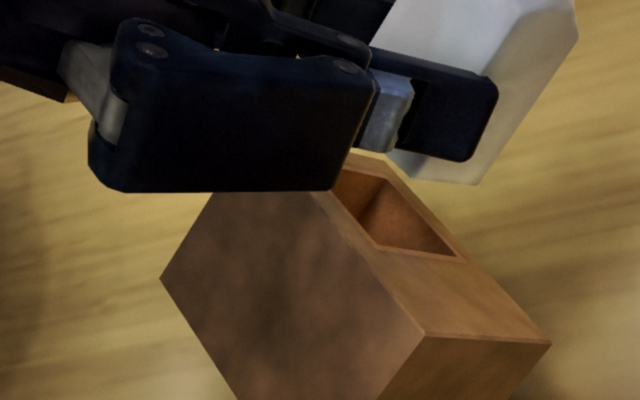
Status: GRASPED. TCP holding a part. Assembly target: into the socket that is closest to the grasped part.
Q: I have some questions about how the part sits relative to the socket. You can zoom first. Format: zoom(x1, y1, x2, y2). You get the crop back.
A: zoom(160, 0, 540, 380)
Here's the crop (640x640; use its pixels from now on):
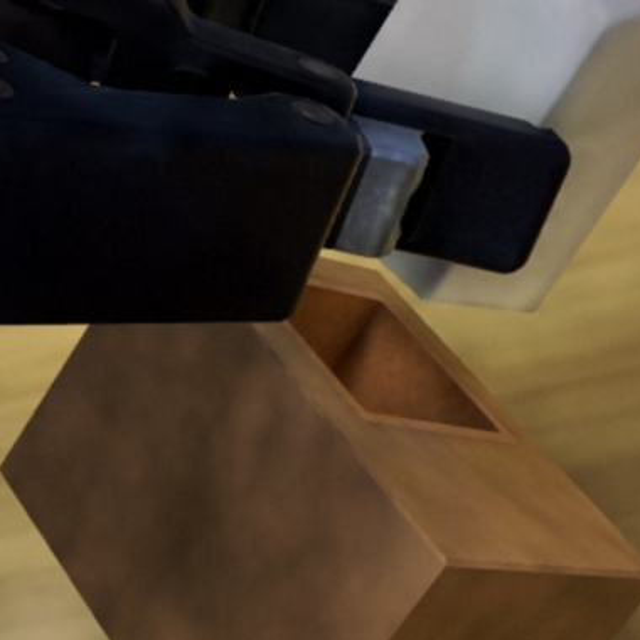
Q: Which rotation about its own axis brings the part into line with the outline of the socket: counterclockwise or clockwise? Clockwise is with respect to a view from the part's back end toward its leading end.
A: Clockwise
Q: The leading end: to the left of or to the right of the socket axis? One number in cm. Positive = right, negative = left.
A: -0.47
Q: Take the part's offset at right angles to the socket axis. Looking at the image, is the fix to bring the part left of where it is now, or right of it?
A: The fix is to bring it right.
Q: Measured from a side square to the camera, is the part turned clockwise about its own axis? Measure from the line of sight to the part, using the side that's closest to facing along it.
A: Yes
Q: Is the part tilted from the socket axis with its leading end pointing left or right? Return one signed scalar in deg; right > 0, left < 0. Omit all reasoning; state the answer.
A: 2
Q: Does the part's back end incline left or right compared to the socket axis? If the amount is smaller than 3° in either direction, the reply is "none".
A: none
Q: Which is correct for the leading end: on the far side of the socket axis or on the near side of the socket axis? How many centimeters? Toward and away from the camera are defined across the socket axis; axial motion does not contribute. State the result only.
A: 0.70 cm to the far side
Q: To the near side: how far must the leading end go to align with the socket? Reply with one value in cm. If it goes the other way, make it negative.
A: 0.70
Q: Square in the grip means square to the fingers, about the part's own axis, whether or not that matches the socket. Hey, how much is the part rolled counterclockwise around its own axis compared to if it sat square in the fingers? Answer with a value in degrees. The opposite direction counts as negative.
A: 27
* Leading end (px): (412, 248)
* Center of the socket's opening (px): (374, 352)
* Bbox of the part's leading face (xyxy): [287, 177, 535, 316]
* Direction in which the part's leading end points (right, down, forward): [-0.50, 0.79, 0.35]
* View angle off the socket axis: 71°
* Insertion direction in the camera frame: [-0.52, 0.78, 0.35]
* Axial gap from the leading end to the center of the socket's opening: 1.64 cm
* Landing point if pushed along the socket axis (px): (359, 325)
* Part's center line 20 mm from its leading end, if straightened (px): (480, 150)
